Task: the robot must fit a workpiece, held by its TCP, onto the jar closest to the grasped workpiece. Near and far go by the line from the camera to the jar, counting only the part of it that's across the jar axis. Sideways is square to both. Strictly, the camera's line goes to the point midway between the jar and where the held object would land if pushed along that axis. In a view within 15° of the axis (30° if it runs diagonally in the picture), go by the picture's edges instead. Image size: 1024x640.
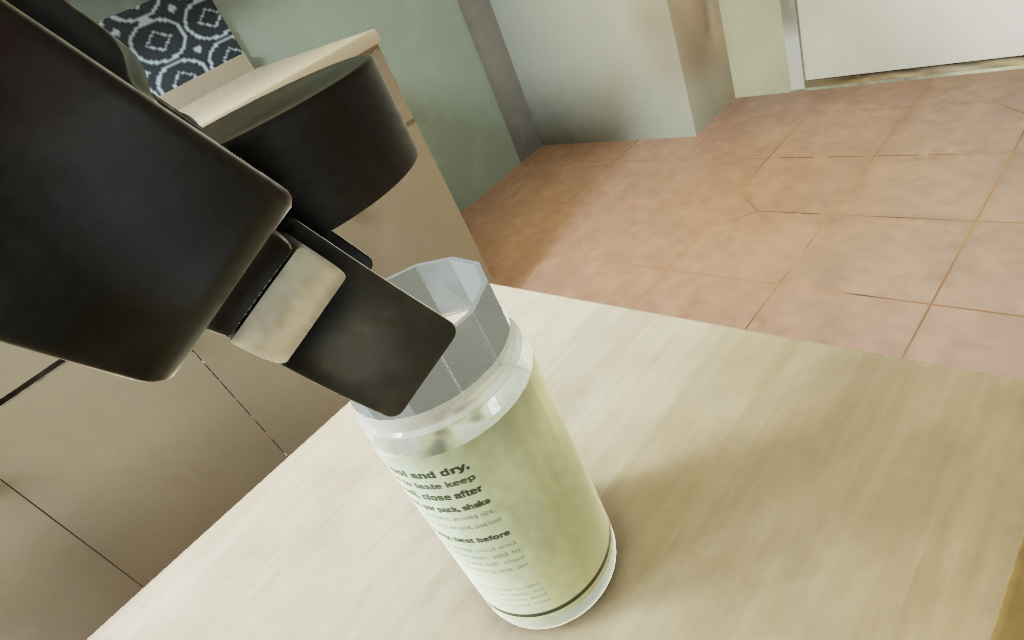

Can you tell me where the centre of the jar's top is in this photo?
(402, 309)
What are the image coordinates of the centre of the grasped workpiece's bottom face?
(311, 204)
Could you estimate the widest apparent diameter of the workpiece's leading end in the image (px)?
247
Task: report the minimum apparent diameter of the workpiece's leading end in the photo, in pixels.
62
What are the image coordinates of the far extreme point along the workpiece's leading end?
(299, 181)
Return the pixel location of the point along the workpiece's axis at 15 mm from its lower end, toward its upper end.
(268, 136)
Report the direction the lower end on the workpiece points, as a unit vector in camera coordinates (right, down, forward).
[0.36, 0.77, 0.52]
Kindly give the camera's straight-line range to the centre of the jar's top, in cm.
14.4 cm
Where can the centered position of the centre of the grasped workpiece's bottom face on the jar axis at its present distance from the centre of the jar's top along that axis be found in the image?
(332, 191)
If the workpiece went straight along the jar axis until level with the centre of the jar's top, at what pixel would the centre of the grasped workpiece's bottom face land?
(384, 323)
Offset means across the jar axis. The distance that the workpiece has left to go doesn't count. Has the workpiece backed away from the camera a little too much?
No
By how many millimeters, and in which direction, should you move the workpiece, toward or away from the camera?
1.5 mm away from the camera
